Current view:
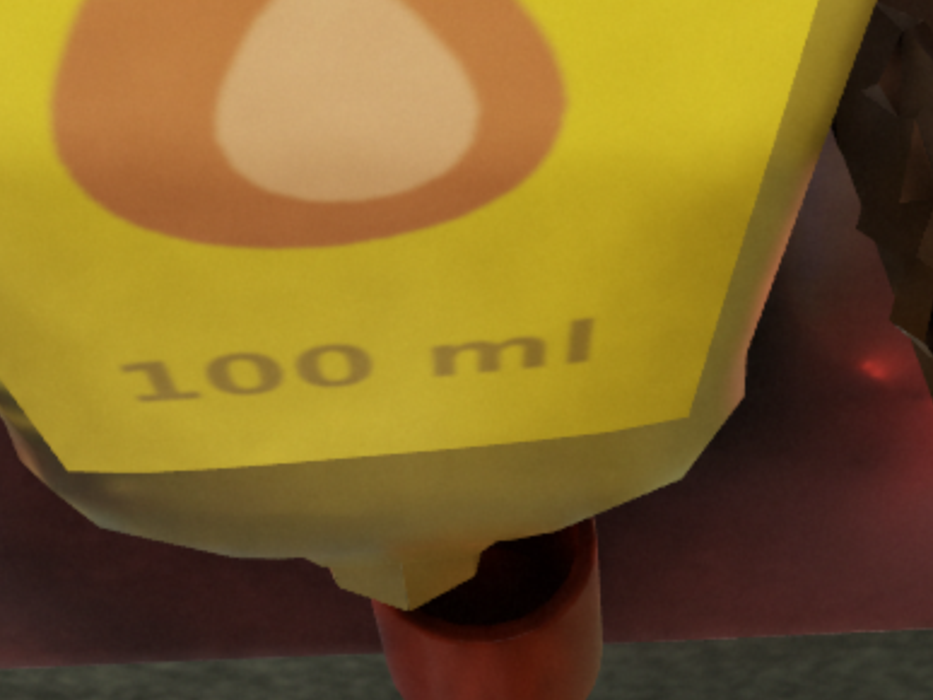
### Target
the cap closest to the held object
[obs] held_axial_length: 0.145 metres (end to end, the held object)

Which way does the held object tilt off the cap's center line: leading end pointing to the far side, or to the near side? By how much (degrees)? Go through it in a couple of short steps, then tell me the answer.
Leading end at [399, 512]
50 mm back along its center line: [351, 238]
If it were straight, that would be at [308, 62]
The difference has a component of 155.8 px to the near side
At about 11.39 px/mm, that's 155.8 / 11.39 = 13.7 mm
Its back end leans asin(13.7 / 50) = 16° that way, so its leading end points to the far side
=> Far side, 16 degrees

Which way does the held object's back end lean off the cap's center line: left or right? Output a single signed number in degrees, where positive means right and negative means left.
1

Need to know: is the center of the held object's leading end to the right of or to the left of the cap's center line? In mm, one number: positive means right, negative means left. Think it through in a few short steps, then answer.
Leading end at [399, 512], cap at [475, 530]
Gap along the axis ≈ 4.1 mm
Pushed straight in, it lands at [404, 538]
Its miss has a component of 70.9 px left
Scale that way ≈ 11.58 px/mm
Offset = 70.9 / 11.58 = 6.1 mm
=> -6.1
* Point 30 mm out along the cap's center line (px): [441, 300]
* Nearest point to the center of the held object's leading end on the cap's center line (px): [471, 503]
